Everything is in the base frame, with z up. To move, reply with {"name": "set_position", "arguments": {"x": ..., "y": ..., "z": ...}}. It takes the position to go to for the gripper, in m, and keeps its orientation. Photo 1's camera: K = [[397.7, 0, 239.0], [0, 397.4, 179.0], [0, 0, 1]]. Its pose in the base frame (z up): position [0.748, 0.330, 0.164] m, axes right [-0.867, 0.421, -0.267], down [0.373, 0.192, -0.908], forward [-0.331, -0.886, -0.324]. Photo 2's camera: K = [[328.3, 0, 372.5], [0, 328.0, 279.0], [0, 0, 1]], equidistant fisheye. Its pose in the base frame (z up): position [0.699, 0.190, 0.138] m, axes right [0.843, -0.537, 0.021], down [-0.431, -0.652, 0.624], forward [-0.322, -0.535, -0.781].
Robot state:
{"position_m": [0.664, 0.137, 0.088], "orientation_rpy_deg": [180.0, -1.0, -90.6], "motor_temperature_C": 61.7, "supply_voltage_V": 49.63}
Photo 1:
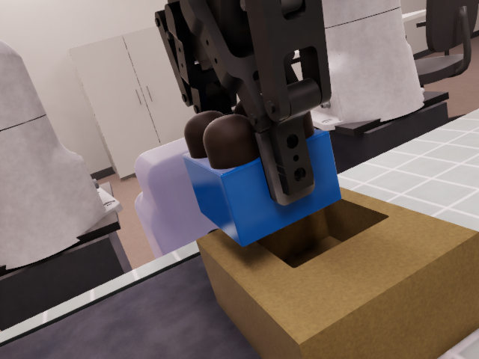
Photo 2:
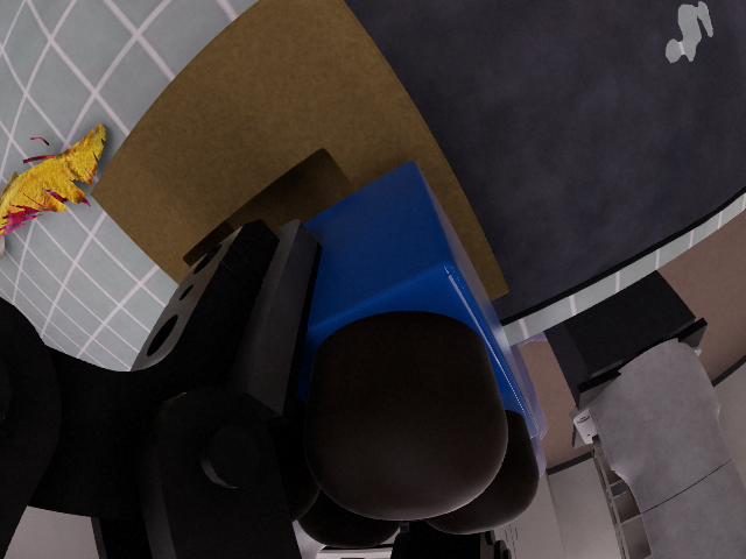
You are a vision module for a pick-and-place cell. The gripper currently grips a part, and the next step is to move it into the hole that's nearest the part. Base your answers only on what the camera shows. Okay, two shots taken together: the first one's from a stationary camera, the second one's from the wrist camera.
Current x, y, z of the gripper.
[0.664, 0.137, 0.088]
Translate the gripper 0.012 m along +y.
{"name": "set_position", "arguments": {"x": 0.664, "y": 0.149, "z": 0.088}}
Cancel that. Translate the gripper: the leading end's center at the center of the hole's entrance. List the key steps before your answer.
Now at [0.664, 0.137, 0.088]
Move by [-0.020, 0.008, -0.018]
x: 0.664 - 0.020 = 0.644
y: 0.137 + 0.008 = 0.145
z: 0.088 - 0.018 = 0.070
=> {"name": "set_position", "arguments": {"x": 0.644, "y": 0.145, "z": 0.070}}
